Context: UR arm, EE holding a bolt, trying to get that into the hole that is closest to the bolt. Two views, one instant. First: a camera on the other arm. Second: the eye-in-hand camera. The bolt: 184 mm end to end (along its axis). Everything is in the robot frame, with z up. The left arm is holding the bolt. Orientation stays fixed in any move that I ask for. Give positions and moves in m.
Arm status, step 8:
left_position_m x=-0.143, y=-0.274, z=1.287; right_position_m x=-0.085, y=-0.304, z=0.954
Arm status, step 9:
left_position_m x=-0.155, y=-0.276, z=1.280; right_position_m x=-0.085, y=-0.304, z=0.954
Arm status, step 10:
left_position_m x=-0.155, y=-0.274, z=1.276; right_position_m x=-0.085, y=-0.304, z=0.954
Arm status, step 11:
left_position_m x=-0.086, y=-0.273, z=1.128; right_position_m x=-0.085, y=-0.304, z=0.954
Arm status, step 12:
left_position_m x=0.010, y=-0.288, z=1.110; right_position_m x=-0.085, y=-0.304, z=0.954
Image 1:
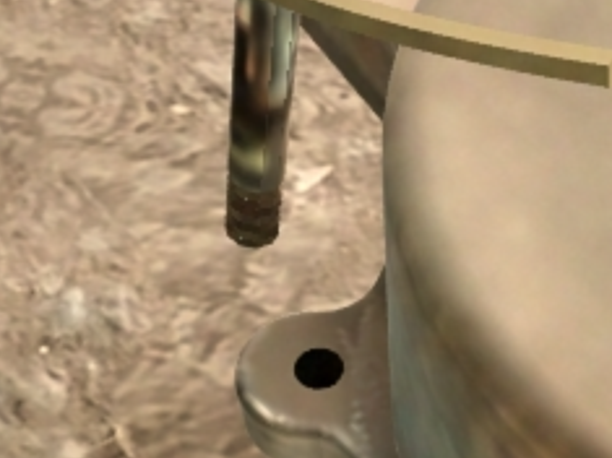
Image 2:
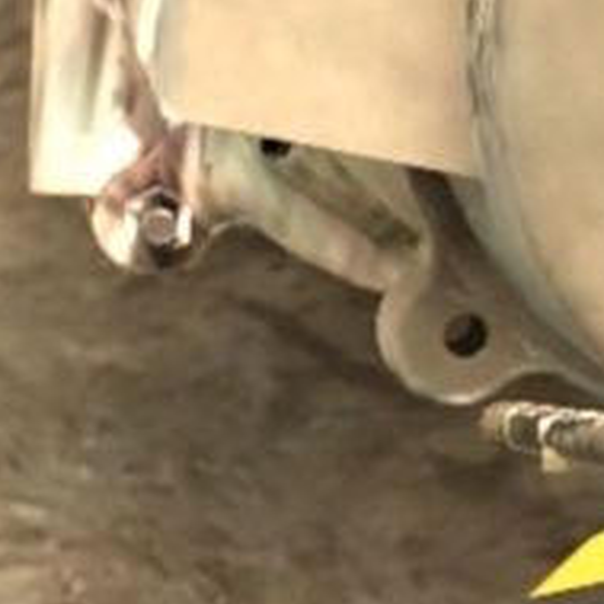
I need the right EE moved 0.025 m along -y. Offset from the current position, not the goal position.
x=0.000, y=-0.025, z=0.000
